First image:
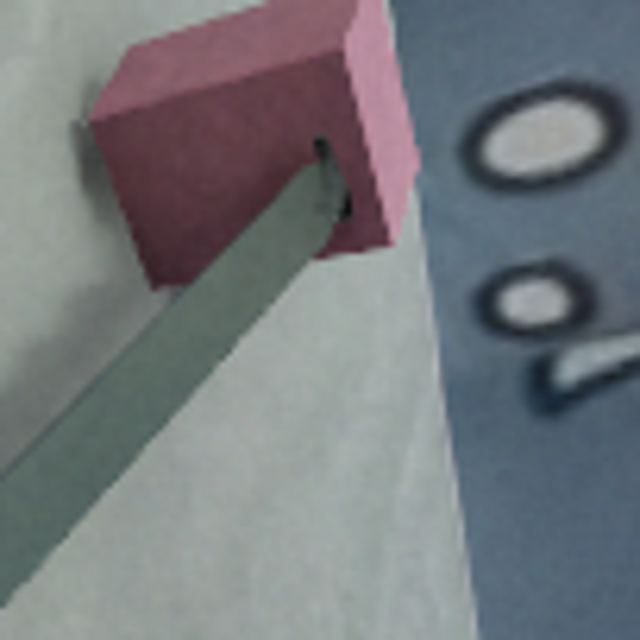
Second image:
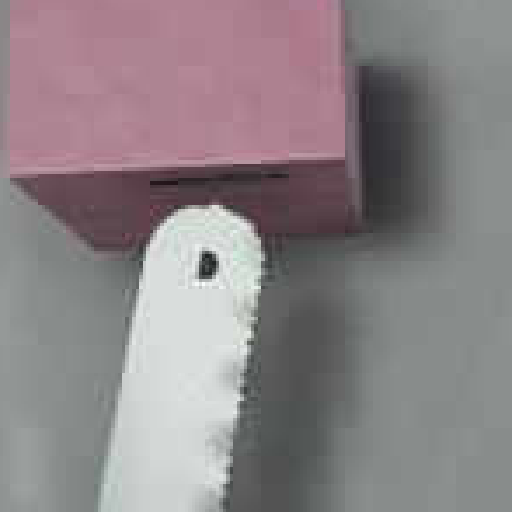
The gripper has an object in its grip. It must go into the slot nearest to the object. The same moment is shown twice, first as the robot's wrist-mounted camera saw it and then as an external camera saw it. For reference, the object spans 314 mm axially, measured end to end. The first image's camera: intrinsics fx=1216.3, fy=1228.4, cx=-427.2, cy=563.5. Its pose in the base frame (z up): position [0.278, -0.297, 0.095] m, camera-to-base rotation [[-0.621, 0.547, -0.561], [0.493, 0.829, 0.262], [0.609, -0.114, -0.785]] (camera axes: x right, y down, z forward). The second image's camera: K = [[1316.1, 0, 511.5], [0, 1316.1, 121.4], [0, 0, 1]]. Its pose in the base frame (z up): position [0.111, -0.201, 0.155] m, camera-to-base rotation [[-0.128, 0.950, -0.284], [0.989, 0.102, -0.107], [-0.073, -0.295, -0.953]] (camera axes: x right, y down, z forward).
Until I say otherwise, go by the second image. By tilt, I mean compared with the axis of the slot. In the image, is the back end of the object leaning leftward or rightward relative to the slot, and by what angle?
Leftward, 10°
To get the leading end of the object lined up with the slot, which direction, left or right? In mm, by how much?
0.0 mm
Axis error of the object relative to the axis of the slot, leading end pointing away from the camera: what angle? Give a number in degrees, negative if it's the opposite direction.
-8
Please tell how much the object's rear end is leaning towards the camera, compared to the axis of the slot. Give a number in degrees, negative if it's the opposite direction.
-8
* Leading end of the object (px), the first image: (331,189)
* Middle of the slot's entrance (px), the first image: (335,179)
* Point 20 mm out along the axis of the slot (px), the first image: (305,260)
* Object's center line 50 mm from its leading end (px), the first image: (179,353)
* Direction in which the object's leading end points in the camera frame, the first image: [0.68, -0.55, 0.49]
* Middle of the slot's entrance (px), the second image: (216,178)
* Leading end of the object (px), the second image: (216,205)
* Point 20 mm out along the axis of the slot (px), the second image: (217,382)
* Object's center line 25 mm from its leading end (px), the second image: (169,464)
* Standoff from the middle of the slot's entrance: 2.7 mm
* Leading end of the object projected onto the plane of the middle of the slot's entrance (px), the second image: (216,178)
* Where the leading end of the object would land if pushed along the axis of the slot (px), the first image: (335,179)
